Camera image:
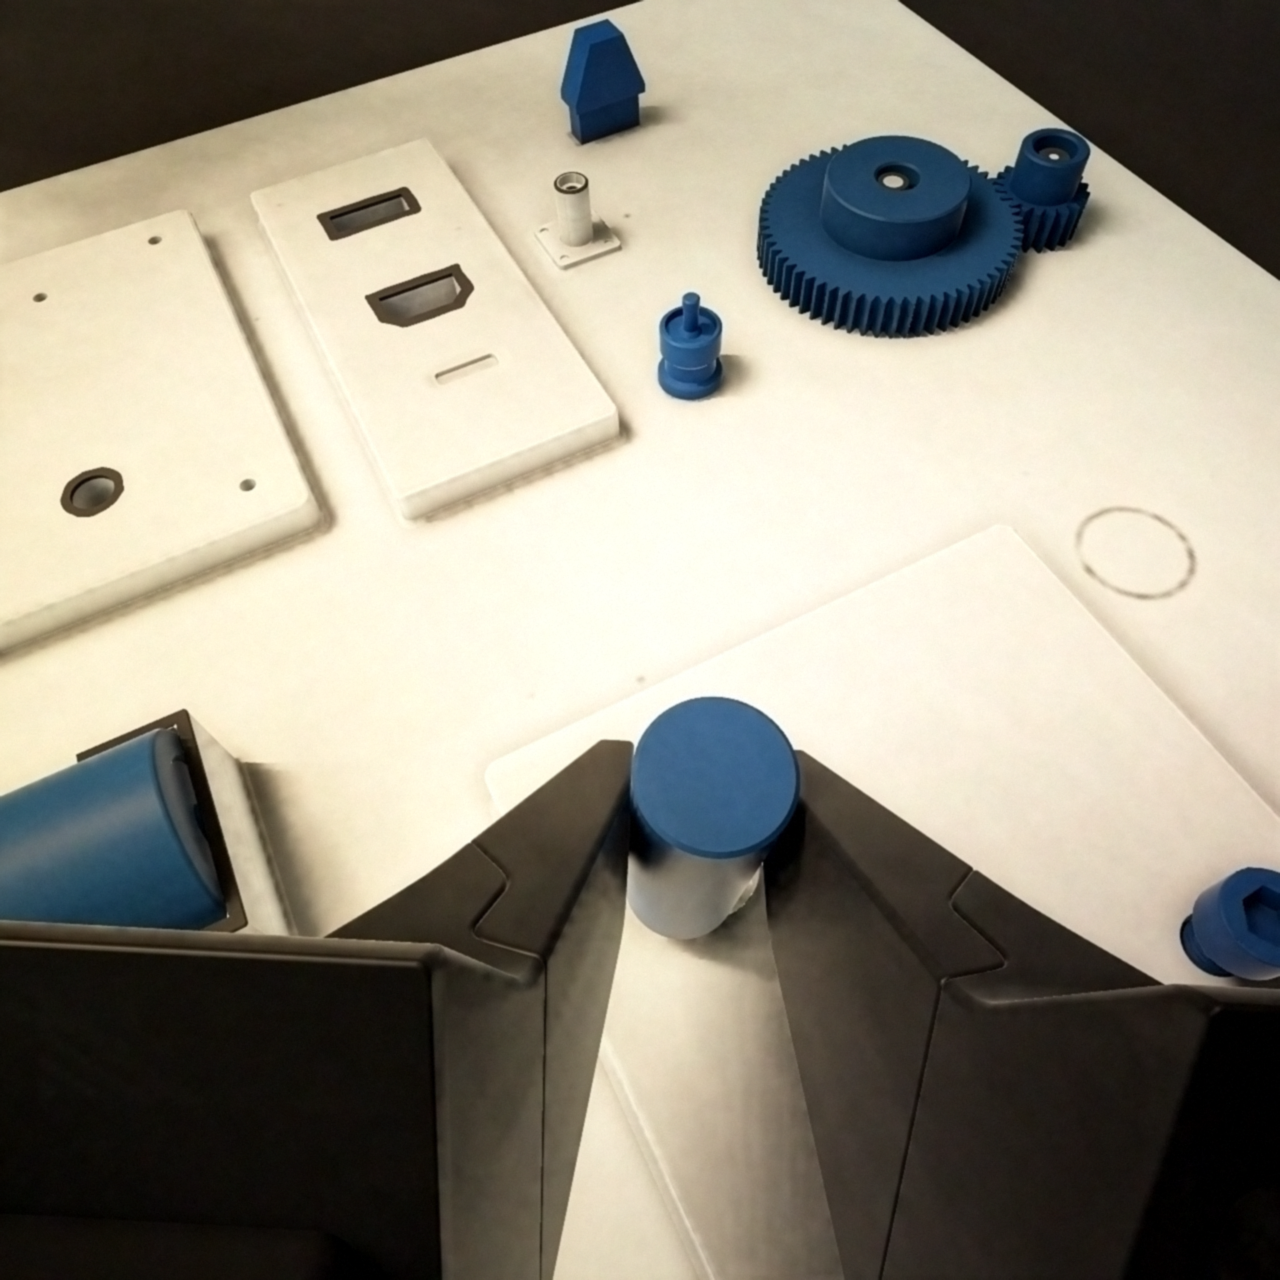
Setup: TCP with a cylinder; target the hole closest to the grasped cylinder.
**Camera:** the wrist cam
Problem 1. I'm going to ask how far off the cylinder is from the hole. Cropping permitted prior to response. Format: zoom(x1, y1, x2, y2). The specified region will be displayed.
zoom(460, 670, 920, 1130)
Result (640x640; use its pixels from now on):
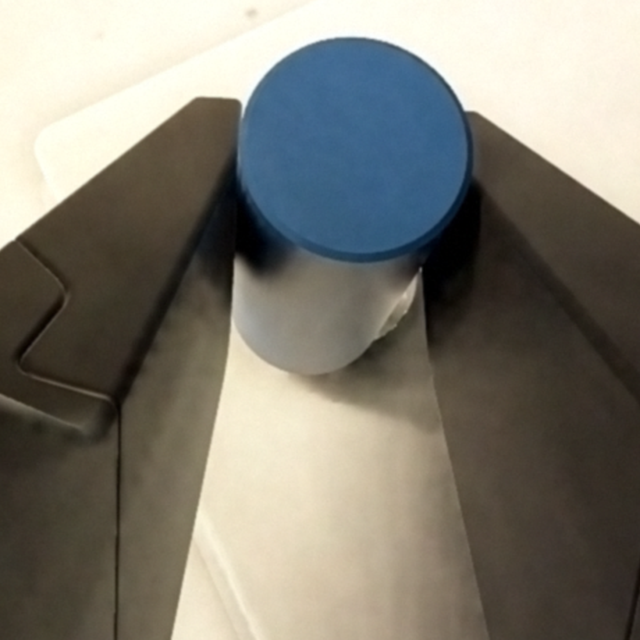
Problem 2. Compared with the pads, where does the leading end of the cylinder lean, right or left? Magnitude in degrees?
0 degrees
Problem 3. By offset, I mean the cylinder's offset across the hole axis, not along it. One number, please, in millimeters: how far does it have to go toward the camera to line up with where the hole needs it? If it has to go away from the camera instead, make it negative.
-5.1 mm
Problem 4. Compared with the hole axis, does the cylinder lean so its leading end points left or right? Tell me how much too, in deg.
4 degrees left
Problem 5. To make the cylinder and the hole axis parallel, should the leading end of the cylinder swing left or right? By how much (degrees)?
4 degrees right
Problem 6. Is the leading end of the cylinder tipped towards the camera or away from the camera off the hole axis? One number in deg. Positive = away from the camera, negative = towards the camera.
5
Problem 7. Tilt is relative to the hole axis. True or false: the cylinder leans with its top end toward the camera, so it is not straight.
True
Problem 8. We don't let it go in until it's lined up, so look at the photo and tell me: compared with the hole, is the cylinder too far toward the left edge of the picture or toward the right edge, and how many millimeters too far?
Toward the left edge, 3.2 mm
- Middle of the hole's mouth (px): (338, 269)
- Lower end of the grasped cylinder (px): (306, 293)
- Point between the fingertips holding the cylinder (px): (312, 162)
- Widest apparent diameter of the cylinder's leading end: 161 px
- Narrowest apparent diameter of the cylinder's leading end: 155 px
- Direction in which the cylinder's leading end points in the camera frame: [-0.03, 0.44, 0.90]
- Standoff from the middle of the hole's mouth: 7.5 mm
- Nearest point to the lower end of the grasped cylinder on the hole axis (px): (340, 246)
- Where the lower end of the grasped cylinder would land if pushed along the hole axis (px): (306, 314)
